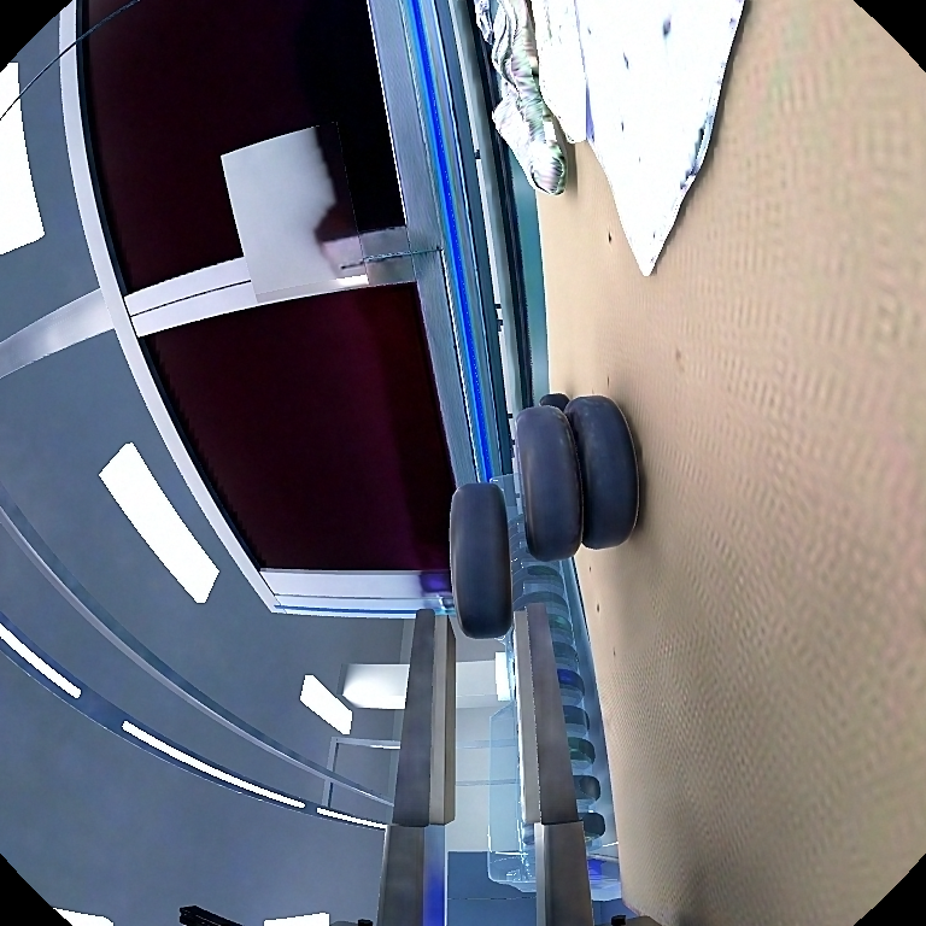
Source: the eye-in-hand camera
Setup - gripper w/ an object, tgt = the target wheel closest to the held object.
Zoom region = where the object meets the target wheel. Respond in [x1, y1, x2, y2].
[250, 280, 780, 810]
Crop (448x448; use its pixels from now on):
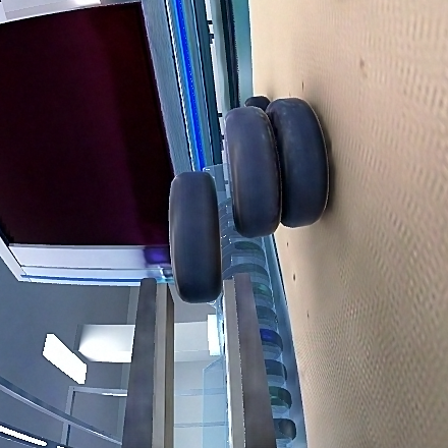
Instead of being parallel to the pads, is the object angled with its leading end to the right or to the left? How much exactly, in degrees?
90° right
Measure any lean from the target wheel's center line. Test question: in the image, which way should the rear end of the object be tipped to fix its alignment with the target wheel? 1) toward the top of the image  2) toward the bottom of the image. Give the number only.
2
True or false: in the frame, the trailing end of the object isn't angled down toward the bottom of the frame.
True
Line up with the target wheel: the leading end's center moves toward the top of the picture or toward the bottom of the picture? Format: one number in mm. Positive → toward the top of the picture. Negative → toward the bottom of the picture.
+20.0
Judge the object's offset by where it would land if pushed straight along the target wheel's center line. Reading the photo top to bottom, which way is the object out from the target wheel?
Toward the bottom
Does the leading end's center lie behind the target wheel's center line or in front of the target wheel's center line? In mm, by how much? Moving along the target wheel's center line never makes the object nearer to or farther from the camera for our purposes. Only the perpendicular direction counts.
Can't tell exactly from this view: probably between 10.0 mm in front and 6.0 mm behind. I'd look again from closer, or from another side.
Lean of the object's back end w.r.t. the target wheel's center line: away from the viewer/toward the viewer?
Toward
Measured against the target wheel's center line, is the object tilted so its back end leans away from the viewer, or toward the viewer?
Toward
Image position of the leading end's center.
(218, 235)
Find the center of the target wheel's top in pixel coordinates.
(228, 174)
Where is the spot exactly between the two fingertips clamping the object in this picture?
(196, 292)
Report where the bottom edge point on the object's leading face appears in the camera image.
(222, 295)
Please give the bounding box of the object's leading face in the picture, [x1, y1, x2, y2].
[214, 175, 223, 296]
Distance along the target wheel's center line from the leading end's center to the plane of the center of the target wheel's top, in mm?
5.5 mm
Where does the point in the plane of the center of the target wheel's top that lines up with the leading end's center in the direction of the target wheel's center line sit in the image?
(235, 234)
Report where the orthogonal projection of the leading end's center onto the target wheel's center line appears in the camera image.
(212, 176)
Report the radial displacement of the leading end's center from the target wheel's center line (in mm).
20.0
